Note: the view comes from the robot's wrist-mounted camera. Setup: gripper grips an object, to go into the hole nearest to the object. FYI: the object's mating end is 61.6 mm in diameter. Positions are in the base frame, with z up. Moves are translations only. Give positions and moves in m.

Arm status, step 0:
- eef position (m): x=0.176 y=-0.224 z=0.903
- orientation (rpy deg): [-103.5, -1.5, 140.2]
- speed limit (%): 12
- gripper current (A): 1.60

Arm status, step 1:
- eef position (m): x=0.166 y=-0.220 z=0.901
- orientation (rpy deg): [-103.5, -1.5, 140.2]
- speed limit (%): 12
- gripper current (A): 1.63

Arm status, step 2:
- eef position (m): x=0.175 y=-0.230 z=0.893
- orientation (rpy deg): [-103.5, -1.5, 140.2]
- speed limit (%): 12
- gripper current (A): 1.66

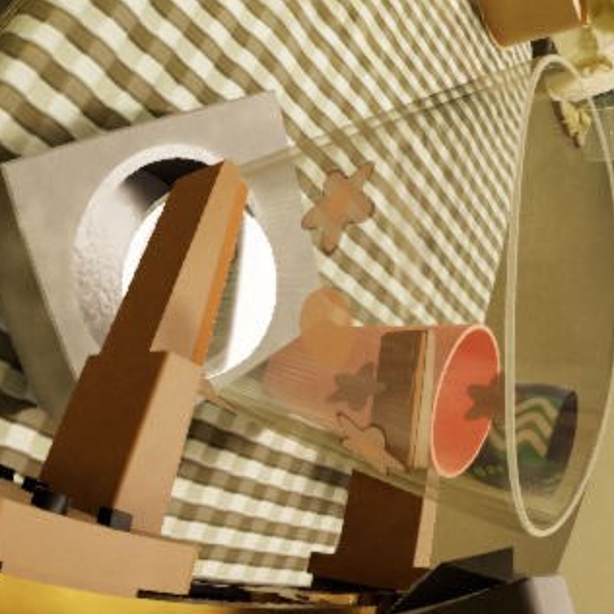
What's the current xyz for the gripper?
x=0.175 y=-0.230 z=0.893
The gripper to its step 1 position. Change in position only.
x=-0.009 y=0.010 z=0.008
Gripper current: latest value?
1.66 A
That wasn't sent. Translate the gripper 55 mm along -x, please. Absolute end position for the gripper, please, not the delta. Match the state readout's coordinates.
x=0.120 y=-0.230 z=0.893
